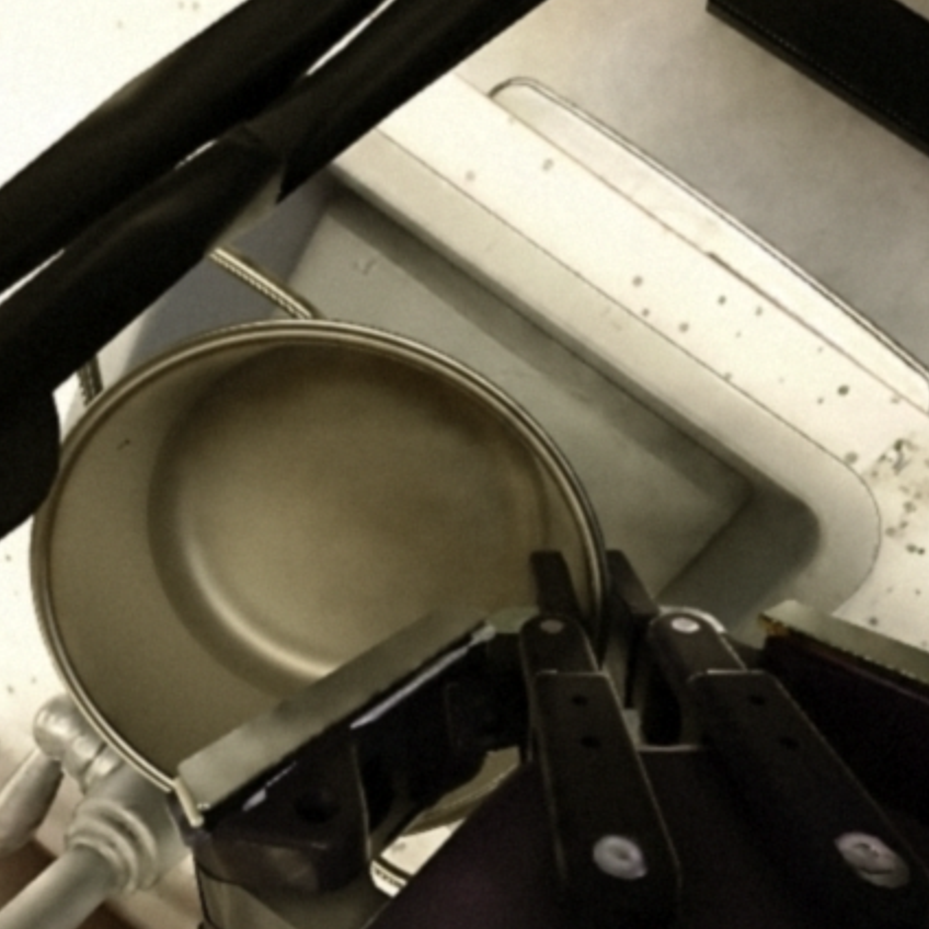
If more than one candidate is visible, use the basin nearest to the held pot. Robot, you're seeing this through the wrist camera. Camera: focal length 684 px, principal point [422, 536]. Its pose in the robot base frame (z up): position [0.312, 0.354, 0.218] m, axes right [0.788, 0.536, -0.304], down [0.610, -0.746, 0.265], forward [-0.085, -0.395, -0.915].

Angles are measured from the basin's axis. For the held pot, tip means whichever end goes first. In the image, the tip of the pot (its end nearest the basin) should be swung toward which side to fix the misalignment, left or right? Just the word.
right
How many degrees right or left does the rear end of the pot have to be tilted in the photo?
14° left.
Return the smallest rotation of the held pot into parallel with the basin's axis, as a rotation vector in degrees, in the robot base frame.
[4, -15, 0]
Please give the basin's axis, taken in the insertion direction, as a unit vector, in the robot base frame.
[0.00, 0.00, -1.00]
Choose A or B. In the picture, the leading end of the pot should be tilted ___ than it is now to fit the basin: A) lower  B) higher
A
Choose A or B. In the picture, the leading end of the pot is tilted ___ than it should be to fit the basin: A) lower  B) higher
B
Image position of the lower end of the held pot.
[355, 526]
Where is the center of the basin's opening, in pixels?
[391, 505]
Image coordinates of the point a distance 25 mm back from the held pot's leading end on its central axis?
[342, 558]
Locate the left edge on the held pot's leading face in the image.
[191, 527]
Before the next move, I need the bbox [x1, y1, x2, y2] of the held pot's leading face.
[189, 355, 525, 670]
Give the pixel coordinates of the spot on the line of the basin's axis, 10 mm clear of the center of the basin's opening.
[380, 512]
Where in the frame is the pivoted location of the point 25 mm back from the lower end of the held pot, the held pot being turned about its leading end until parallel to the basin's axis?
[319, 549]
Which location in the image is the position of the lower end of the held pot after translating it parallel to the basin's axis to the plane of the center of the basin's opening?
[387, 506]
